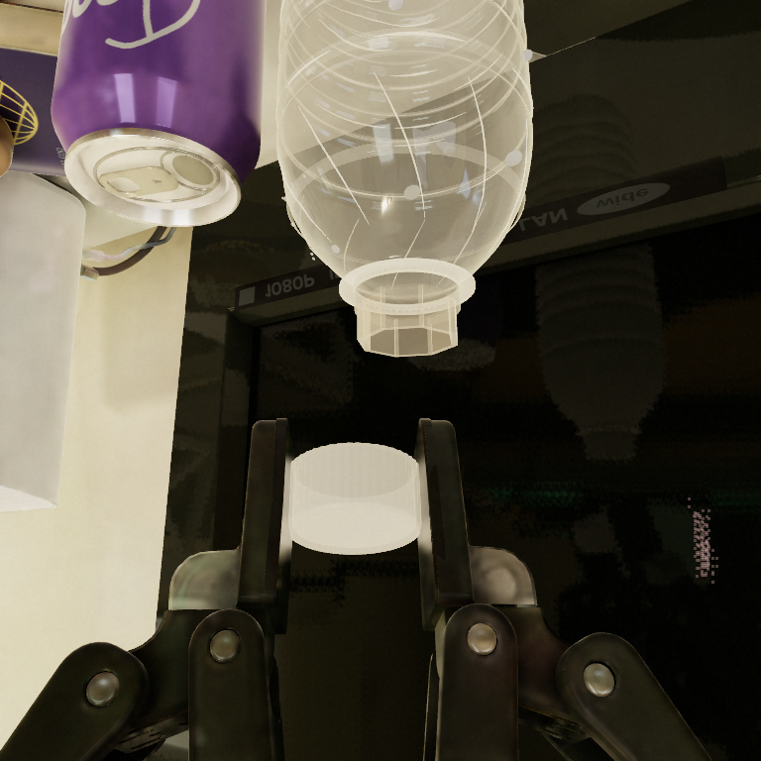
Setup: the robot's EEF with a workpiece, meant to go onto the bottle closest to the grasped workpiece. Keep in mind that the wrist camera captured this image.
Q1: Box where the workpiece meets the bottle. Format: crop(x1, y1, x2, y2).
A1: crop(140, 280, 540, 680)
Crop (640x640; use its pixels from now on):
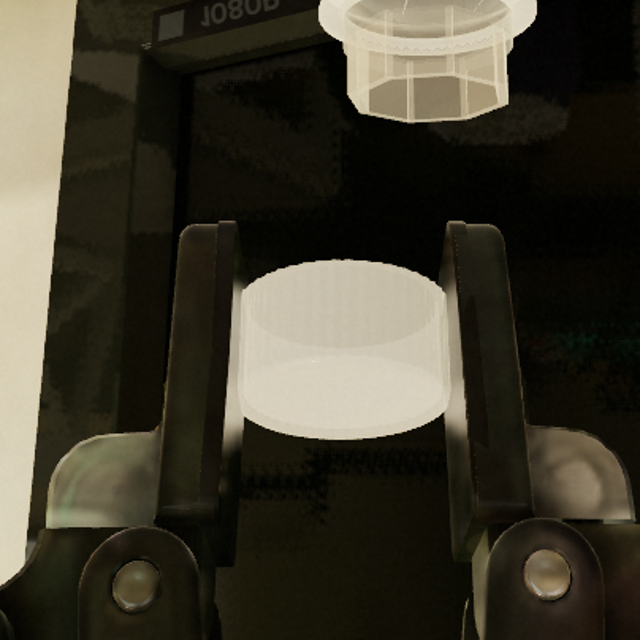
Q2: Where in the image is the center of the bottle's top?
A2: (430, 99)
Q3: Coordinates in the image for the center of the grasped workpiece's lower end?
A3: (343, 309)
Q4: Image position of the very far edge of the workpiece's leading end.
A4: (347, 353)
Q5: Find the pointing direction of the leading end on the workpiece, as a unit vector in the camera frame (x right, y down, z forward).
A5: [-0.02, -0.83, 0.56]
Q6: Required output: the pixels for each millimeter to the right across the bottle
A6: 6.9
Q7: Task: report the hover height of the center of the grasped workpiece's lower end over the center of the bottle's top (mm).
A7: 30.1 mm
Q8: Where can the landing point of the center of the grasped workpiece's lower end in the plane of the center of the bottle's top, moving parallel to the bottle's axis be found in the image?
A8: (343, 99)
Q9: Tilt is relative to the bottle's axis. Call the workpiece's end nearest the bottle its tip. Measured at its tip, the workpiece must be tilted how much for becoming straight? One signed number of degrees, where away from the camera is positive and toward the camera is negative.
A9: -20°
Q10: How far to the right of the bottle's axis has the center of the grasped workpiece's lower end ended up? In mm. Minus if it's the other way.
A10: -12.5
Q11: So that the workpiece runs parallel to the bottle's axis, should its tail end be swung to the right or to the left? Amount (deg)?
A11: Left, 1°
